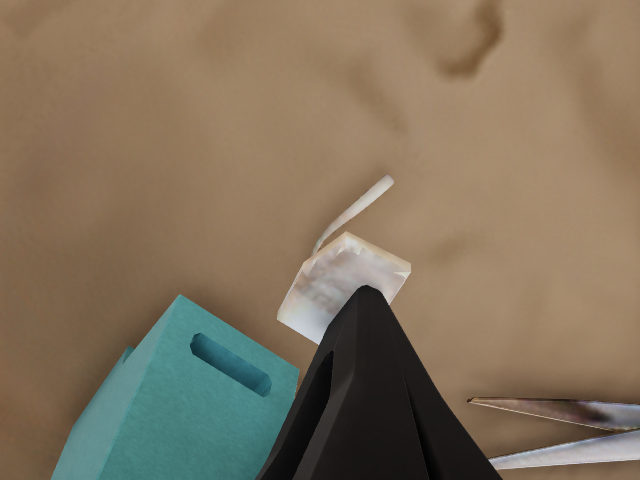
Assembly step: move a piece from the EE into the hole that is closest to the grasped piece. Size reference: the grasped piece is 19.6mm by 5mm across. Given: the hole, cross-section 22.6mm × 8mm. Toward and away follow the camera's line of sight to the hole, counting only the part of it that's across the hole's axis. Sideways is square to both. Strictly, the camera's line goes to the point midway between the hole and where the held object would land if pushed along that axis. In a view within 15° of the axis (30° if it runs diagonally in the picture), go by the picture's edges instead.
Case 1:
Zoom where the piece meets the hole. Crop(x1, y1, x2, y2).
crop(130, 160, 450, 480)
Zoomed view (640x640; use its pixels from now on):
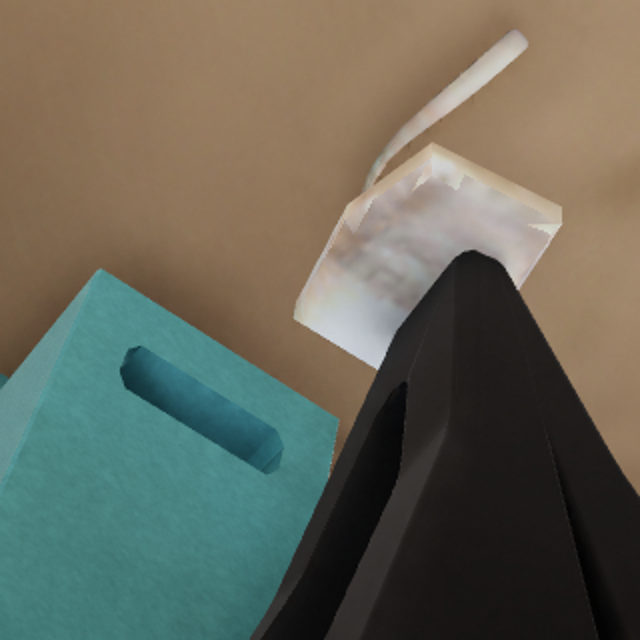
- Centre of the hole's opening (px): [203, 409]
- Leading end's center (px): [344, 340]
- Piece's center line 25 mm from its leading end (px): [495, 193]
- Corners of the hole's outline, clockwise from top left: [131, 339], [286, 435], [276, 480], [114, 382]
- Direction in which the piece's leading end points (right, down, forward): [-0.59, 0.63, 0.50]
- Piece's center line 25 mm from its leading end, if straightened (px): [495, 185]
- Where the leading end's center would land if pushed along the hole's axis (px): [206, 484]
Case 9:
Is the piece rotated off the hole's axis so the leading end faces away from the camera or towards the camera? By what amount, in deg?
Away, 3 degrees
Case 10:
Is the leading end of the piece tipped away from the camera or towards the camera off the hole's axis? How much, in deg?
Away, 3 degrees
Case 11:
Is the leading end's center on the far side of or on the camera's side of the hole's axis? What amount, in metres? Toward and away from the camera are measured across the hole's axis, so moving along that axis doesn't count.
Camera's side, 0.009 m
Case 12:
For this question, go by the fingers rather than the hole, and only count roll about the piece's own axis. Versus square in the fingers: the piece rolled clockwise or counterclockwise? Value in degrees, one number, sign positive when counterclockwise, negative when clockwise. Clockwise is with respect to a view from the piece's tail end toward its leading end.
-3
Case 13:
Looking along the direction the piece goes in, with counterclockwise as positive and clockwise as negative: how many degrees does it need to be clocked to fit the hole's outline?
-4°
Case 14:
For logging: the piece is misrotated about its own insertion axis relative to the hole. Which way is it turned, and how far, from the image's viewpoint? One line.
counterclockwise 4 degrees
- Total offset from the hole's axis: 0.011 m
